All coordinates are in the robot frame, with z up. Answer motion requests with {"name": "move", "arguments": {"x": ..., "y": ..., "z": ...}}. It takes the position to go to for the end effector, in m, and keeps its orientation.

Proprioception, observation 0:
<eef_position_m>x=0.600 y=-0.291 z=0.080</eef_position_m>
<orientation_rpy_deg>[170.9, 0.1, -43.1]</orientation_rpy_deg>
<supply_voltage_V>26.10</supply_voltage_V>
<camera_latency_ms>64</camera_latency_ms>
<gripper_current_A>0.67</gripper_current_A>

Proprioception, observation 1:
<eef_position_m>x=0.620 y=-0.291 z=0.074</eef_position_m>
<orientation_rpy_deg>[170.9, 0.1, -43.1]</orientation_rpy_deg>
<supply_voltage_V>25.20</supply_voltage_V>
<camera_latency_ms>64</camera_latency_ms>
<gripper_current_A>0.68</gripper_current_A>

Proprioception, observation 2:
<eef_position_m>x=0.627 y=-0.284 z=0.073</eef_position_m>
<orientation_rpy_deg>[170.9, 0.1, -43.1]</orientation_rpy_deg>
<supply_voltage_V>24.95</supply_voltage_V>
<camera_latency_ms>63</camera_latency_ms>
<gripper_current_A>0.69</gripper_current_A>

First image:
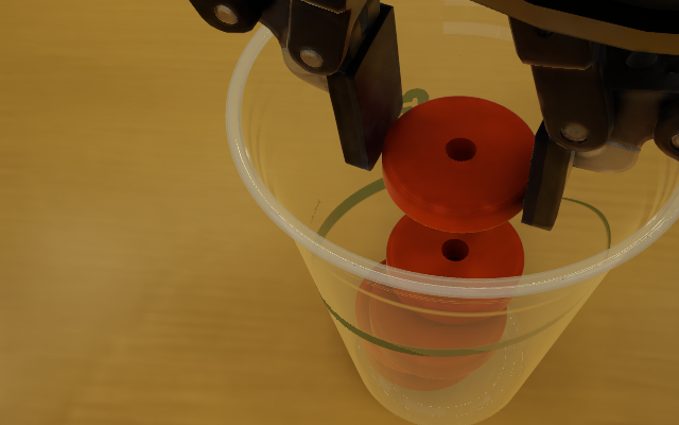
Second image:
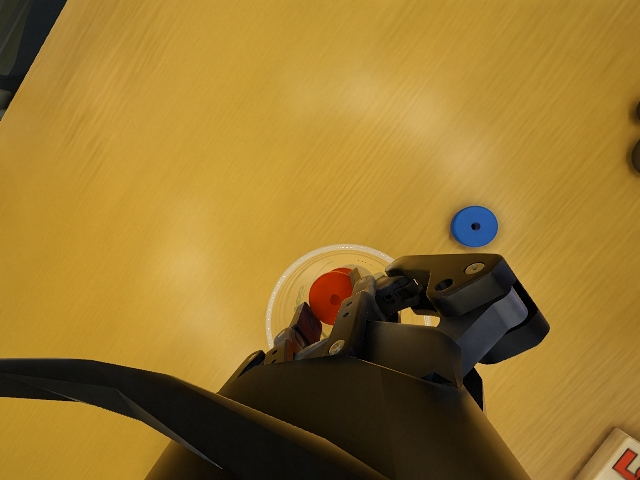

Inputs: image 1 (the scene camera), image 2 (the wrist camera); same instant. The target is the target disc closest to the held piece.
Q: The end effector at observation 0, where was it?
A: x=0.600 y=-0.291 z=0.080
